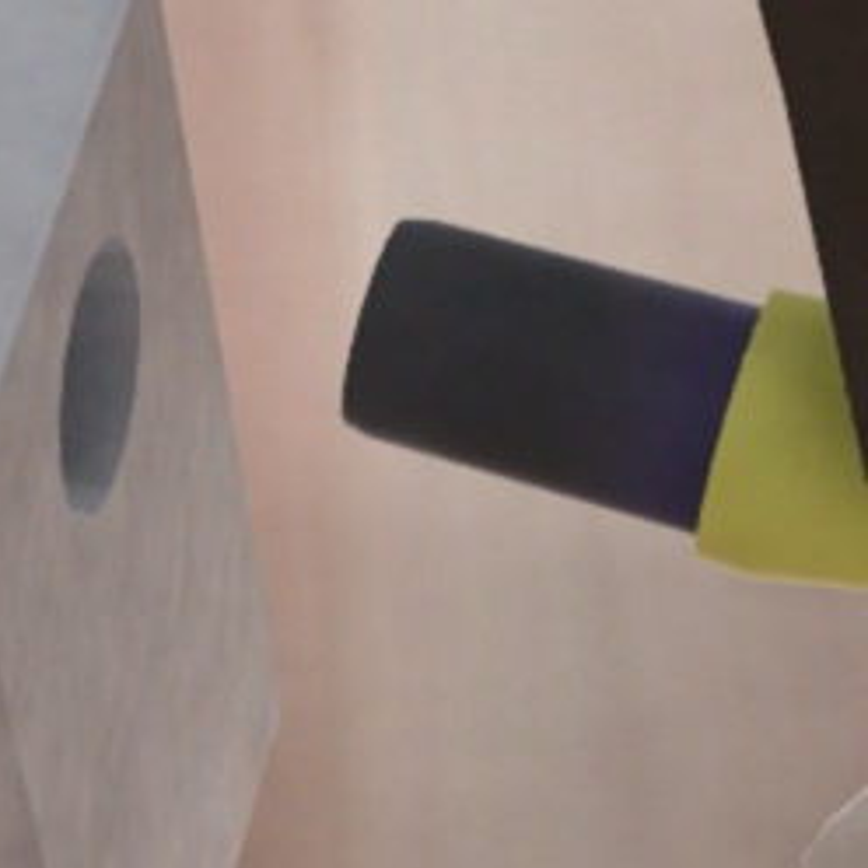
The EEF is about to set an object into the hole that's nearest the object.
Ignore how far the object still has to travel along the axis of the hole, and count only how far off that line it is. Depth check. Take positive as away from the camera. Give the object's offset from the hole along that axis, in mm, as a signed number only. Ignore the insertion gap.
-3.1

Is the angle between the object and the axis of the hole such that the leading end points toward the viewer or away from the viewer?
toward

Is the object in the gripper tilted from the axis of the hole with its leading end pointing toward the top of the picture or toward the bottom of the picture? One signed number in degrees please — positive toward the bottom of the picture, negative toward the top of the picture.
-9

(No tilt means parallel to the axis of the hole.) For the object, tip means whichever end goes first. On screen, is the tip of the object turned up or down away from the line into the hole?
up

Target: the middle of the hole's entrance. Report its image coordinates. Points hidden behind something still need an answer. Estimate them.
(100, 377)

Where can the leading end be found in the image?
(375, 321)

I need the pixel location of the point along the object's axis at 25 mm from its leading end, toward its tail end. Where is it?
(770, 431)

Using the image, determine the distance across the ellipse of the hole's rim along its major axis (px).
282 px

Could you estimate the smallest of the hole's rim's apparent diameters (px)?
74 px

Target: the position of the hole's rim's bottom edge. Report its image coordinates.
(84, 521)

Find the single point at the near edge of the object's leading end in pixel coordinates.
(356, 319)

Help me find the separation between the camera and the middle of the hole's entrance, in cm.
35.5 cm

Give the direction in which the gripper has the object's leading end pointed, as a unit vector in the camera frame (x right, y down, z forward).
[-0.93, -0.28, 0.25]

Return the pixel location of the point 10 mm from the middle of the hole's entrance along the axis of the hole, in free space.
(254, 395)

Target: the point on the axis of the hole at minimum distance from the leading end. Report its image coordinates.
(375, 409)

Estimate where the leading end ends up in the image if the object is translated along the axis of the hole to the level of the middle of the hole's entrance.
(98, 291)

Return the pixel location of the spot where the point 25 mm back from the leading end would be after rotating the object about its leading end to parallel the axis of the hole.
(781, 365)
